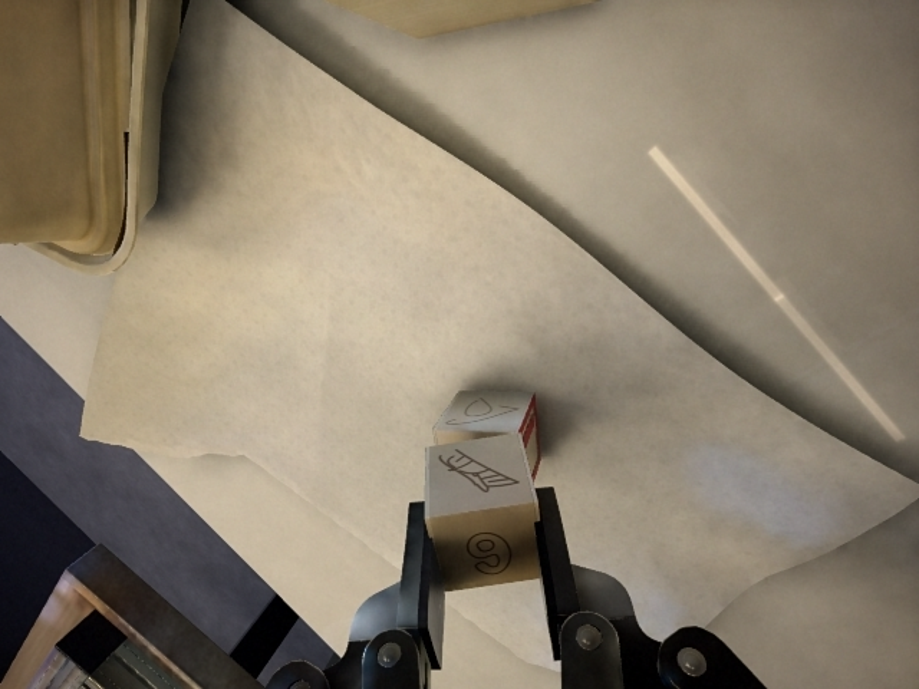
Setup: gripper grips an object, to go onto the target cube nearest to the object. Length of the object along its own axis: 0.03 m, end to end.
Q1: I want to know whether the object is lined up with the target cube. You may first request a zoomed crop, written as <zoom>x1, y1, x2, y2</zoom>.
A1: <zoom>370, 370, 600, 600</zoom>
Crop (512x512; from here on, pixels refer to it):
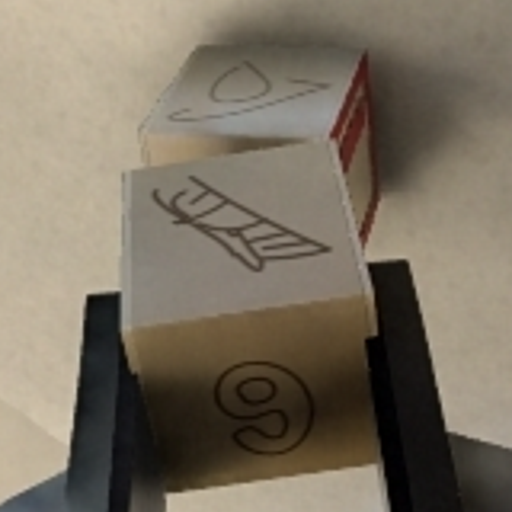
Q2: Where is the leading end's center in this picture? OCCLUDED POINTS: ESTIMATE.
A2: [242, 233]
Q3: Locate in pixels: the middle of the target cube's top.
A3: [242, 219]
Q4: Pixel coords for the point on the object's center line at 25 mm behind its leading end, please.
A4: [258, 370]
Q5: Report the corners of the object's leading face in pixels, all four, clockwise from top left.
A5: [122, 168], [334, 136], [353, 294], [158, 323]
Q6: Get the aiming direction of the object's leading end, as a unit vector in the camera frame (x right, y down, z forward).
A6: [-0.05, -0.45, 0.89]
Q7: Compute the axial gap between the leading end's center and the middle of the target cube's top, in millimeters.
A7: 7.8 mm
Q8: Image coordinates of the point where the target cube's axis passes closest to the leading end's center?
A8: [227, 251]
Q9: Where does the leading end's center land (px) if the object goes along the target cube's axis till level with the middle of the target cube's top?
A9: [257, 203]
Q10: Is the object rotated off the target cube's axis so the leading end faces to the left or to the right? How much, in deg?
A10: Left, 21.1°
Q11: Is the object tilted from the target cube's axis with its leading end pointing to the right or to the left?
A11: Left
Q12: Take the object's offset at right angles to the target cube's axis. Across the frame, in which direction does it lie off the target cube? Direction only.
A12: right
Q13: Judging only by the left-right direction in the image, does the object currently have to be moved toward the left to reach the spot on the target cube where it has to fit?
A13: Yes
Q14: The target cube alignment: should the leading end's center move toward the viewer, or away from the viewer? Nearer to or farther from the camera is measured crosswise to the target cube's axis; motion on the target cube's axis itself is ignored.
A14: Away
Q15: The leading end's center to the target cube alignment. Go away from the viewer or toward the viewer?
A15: Away
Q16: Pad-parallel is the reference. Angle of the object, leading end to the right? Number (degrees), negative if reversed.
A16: -3.4
